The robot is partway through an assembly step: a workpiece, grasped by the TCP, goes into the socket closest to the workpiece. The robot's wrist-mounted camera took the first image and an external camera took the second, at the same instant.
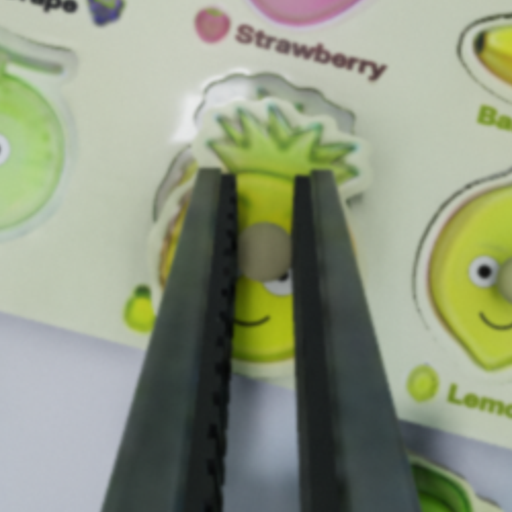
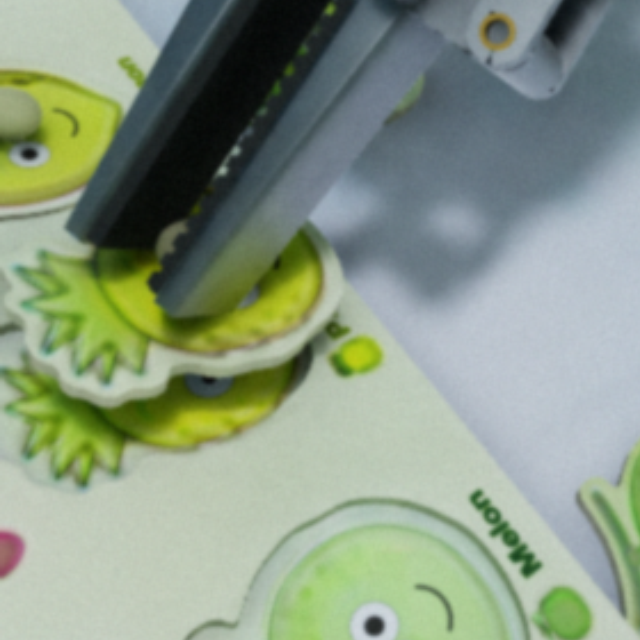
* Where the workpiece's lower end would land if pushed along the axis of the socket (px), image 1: [261, 232]
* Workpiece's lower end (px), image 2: [183, 287]
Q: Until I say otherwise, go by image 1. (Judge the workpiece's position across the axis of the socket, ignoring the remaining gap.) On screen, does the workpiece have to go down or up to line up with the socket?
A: Up
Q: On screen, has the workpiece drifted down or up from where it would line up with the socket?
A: Down
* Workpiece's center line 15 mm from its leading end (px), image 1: [262, 250]
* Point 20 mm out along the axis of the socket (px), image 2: [148, 298]
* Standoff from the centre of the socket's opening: 14.3 mm
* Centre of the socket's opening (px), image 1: [259, 197]
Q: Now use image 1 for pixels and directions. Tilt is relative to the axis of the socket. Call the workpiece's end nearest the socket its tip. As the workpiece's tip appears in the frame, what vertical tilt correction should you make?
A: Tip tilted down
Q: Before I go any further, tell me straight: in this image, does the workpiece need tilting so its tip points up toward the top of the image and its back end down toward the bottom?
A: No
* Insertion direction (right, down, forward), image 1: [0.01, 0.01, 1.00]
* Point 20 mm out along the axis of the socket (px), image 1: [260, 197]
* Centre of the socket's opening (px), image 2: [150, 355]
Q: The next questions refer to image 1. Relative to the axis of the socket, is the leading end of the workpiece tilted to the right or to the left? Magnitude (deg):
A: 0 degrees
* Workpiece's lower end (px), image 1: [262, 237]
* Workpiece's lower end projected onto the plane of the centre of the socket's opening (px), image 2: [183, 328]
